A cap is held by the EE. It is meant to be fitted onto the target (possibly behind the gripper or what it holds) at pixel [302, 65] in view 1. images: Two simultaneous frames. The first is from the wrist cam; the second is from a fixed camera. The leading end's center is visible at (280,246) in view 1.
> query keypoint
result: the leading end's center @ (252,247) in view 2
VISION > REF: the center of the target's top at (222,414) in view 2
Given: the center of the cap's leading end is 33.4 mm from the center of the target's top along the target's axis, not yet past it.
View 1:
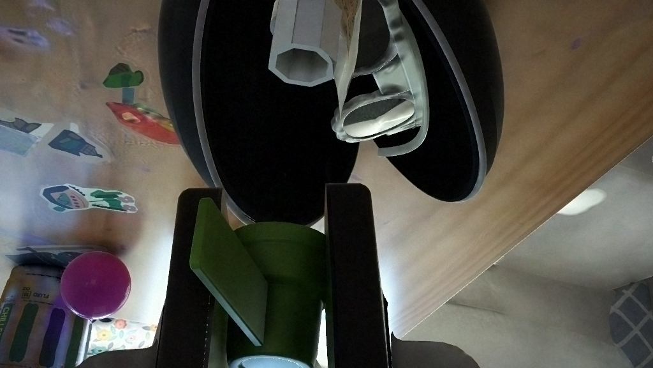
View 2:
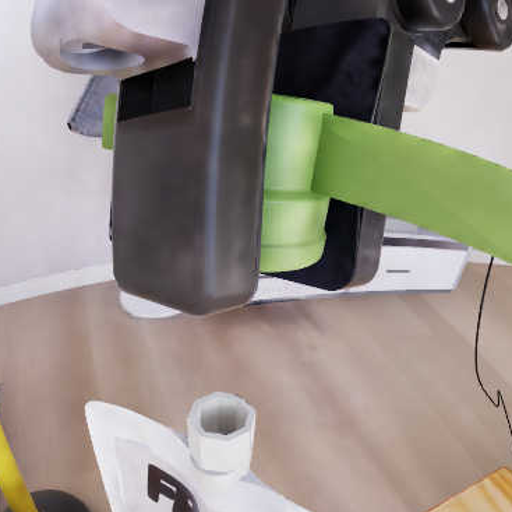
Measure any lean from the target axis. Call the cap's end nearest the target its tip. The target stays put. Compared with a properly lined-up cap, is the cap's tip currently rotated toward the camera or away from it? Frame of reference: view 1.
The tip is rotated 4° away from the camera.
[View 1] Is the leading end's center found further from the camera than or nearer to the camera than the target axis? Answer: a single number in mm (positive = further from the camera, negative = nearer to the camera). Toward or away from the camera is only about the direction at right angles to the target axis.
3
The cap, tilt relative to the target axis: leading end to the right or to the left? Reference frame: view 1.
Left
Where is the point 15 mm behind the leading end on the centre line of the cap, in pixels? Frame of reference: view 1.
(272,336)
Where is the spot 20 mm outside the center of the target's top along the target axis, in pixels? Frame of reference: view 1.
(289,163)
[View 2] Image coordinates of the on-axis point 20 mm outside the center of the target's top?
(227,319)
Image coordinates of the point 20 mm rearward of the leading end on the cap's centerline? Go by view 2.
(277,95)
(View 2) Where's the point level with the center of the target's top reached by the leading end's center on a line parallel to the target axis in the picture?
(234,425)
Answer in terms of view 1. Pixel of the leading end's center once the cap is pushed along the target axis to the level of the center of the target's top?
(302,77)
